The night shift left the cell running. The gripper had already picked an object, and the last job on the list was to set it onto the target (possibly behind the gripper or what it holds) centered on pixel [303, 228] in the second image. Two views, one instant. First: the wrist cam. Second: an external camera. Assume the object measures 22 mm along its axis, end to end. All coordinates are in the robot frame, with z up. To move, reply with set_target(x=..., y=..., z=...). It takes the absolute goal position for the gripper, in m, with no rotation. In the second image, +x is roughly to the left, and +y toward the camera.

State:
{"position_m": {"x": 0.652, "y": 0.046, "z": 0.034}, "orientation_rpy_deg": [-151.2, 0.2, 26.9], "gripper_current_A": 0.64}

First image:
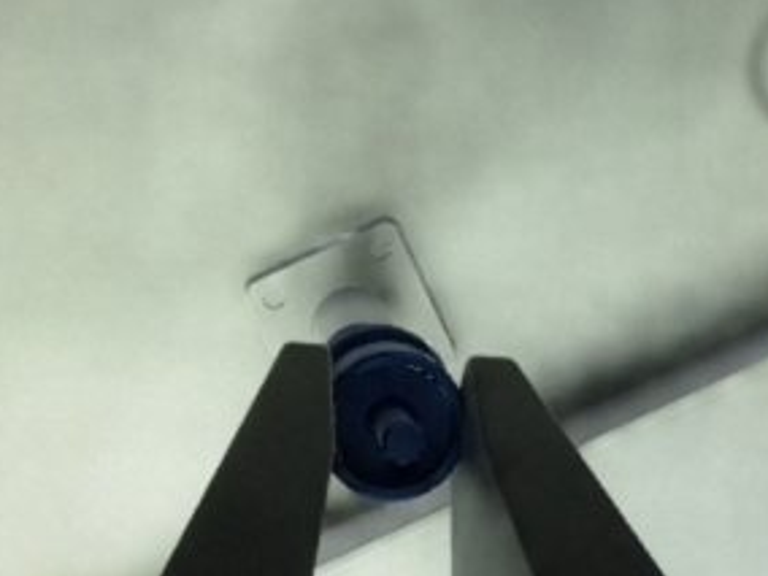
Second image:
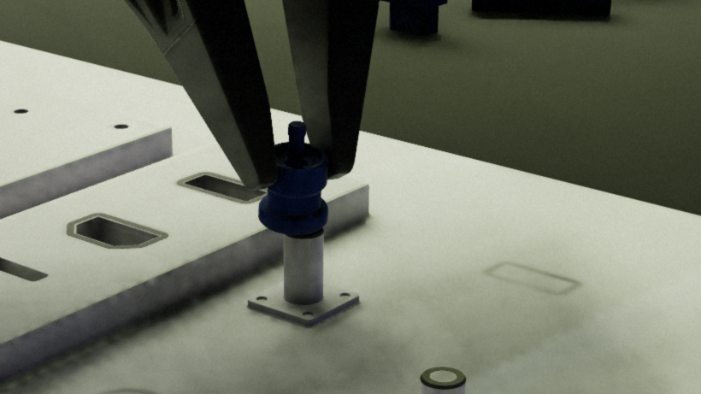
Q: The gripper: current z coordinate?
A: 0.034 m
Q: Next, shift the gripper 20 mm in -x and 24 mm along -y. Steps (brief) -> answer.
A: Now at {"x": 0.652, "y": 0.046, "z": 0.034}
Move by {"x": -0.020, "y": -0.024, "z": 0.000}
x: 0.652 - 0.020 = 0.632
y: 0.046 - 0.024 = 0.022
z: 0.034 + 0.000 = 0.034
Answer: set_target(x=0.632, y=0.022, z=0.034)
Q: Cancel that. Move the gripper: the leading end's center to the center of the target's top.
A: set_target(x=0.650, y=0.048, z=0.033)
